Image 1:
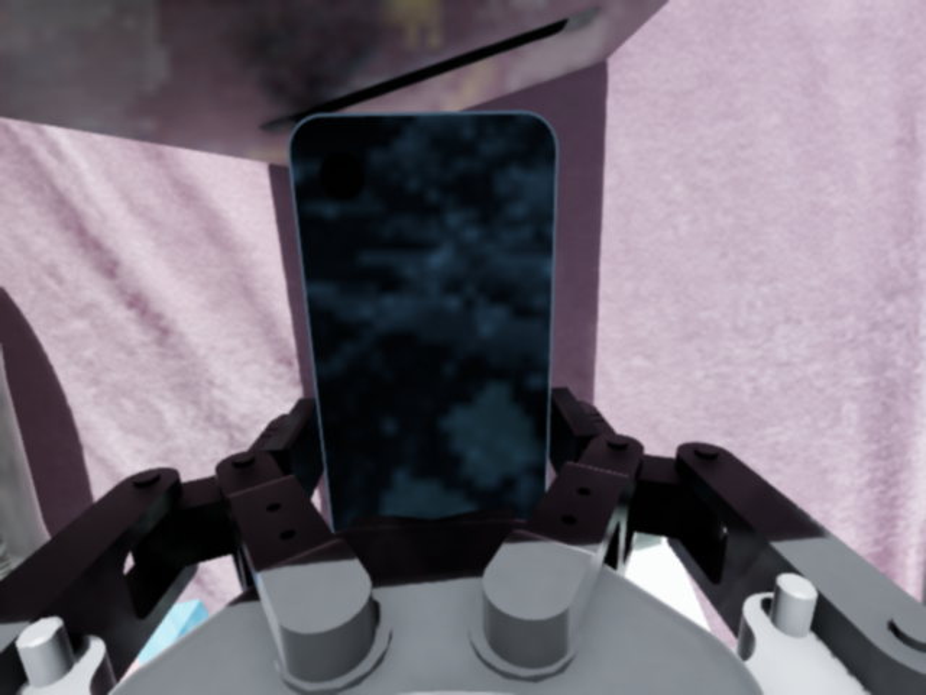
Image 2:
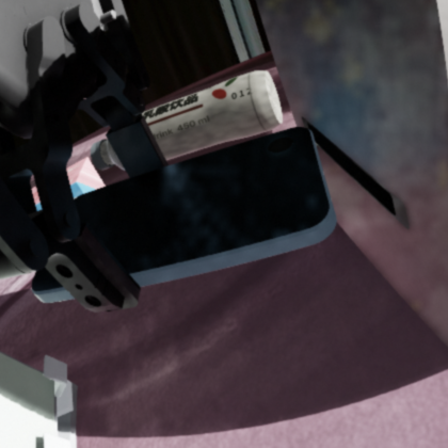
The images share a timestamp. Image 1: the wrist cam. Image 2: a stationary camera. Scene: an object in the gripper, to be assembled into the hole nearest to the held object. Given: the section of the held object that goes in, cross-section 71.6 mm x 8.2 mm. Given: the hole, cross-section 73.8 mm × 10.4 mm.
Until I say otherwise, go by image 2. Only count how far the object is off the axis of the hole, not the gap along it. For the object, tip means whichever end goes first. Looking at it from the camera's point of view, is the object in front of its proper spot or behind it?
behind

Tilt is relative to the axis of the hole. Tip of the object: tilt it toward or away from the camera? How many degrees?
Away, 12°

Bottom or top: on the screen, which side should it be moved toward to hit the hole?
bottom

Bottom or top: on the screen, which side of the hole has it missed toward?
top

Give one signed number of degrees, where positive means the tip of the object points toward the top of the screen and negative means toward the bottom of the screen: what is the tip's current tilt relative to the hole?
-10
